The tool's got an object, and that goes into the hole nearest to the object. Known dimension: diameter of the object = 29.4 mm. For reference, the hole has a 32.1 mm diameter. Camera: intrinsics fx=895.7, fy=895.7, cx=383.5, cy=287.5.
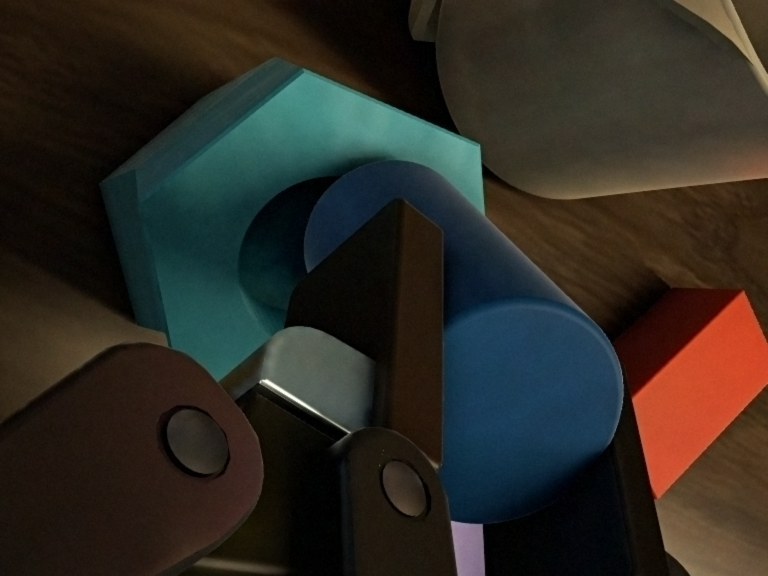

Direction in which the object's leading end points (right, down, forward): [-0.22, -0.38, 0.90]
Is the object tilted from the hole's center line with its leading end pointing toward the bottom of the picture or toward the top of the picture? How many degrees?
Up, 4°
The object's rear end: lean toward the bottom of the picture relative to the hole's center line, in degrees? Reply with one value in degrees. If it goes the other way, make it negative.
4
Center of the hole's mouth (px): [329, 267]
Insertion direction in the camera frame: [-0.27, -0.30, 0.91]
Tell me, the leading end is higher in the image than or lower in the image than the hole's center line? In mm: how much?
Higher, 4.7 mm
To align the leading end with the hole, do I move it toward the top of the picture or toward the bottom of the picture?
Down
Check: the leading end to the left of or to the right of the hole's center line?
Right
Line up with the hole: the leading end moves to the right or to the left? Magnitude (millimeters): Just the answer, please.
Left, 9.5 mm
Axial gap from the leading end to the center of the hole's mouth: 3.5 mm
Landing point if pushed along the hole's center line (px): [382, 237]
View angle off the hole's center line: 21°
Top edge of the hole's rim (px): [328, 176]
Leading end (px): [387, 242]
